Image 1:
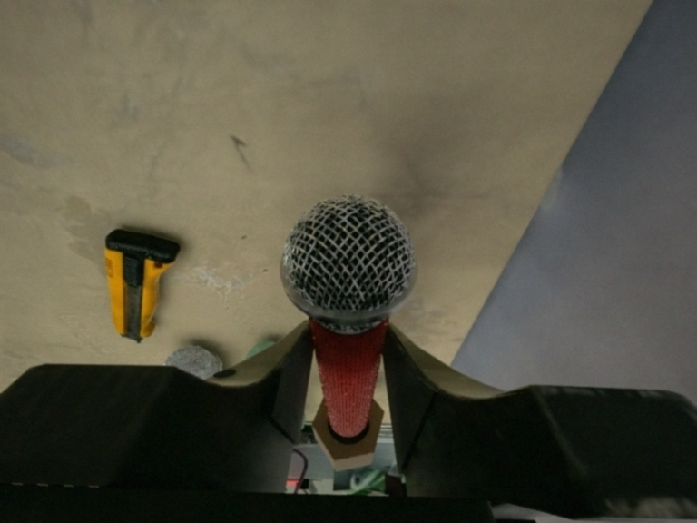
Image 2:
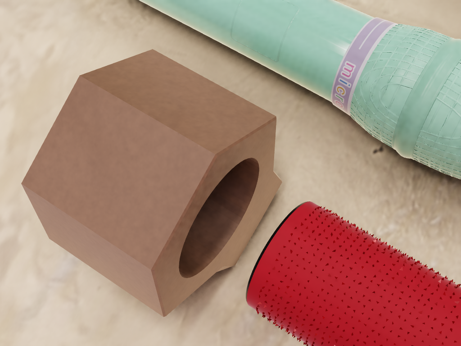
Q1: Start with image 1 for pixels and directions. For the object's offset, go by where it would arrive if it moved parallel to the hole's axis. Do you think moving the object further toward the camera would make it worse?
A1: Yes
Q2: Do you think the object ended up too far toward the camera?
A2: Yes
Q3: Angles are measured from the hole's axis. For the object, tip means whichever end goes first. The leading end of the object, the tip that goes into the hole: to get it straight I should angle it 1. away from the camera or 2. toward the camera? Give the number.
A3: 2
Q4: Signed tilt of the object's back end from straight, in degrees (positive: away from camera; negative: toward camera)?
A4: -3°
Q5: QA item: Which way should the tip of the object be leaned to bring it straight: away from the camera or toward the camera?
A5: The tip should be leaned 3° toward the camera.
